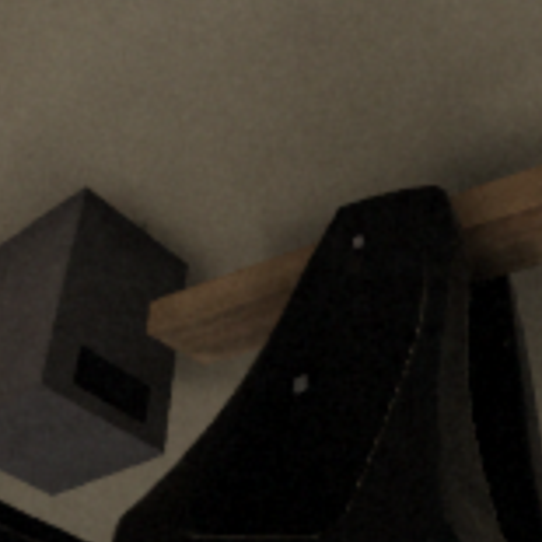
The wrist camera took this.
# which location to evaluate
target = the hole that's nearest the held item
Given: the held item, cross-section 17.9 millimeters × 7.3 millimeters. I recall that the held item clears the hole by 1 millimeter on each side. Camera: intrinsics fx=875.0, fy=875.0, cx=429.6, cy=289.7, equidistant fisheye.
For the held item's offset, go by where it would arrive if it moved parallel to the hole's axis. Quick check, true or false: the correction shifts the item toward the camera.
True

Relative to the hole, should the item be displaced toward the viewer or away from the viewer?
Toward the viewer

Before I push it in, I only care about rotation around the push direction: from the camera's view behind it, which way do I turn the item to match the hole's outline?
Clockwise

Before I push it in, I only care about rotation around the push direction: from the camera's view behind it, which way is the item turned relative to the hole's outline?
Counterclockwise

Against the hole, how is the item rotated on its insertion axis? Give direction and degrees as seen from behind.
Anticlockwise 7°

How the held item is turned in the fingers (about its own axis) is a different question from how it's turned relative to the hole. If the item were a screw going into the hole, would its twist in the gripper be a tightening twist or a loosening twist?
It would be a loosening twist of 6 degrees.

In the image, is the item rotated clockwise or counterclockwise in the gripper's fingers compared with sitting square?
counterclockwise

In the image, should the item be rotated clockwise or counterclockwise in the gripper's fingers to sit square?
clockwise

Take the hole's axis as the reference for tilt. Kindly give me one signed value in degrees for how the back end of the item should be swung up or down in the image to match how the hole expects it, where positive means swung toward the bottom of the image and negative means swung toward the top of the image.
-6°

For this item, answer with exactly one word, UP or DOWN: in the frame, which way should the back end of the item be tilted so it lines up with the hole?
UP

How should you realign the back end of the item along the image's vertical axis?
Tilt it up

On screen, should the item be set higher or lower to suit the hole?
lower

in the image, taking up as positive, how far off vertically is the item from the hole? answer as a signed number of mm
+4 mm

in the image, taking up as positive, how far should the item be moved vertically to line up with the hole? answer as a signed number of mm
-4 mm
